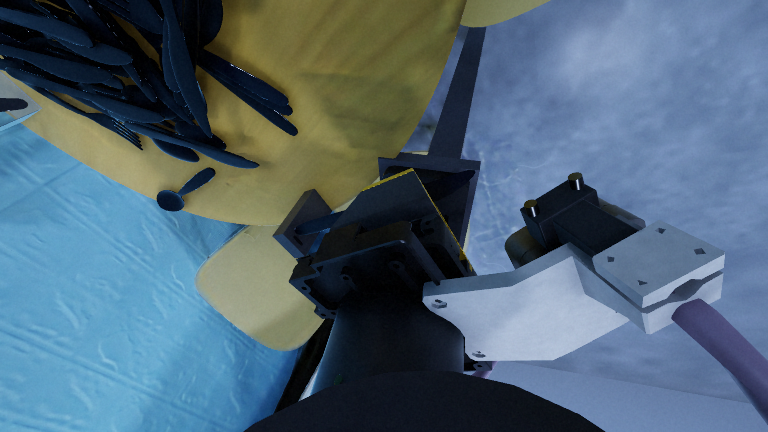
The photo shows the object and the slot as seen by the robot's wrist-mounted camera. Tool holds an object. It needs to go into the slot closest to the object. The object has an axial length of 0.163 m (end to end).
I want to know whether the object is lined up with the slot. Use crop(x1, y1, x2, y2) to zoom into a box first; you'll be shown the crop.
crop(250, 190, 350, 290)
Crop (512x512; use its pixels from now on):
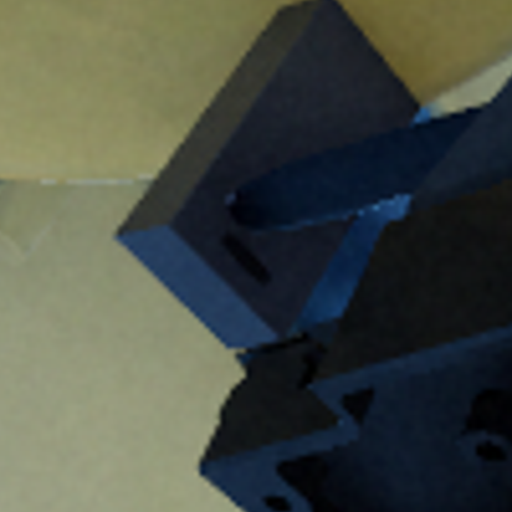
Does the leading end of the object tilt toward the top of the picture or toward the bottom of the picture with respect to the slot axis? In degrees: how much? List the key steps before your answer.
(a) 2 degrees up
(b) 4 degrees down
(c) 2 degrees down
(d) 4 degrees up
Leading end at (237, 215)
30 mm back along its center line: (363, 177)
If it were straight, that would be at (361, 190)
The difference has a component of 12.4 px toward the top of the picture
At about 6.09 px/mm, that's 12.4 / 6.09 = 2.0 mm
Its tail end leans asin(2.0 / 30) = 4° that way, so its leading end points toward the bottom of the picture
=> b
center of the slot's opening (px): (246, 258)
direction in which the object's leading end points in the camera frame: [-0.84, 0.23, 0.50]
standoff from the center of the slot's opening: 0.4 mm
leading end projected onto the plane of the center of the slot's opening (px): (236, 215)
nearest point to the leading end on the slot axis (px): (247, 258)
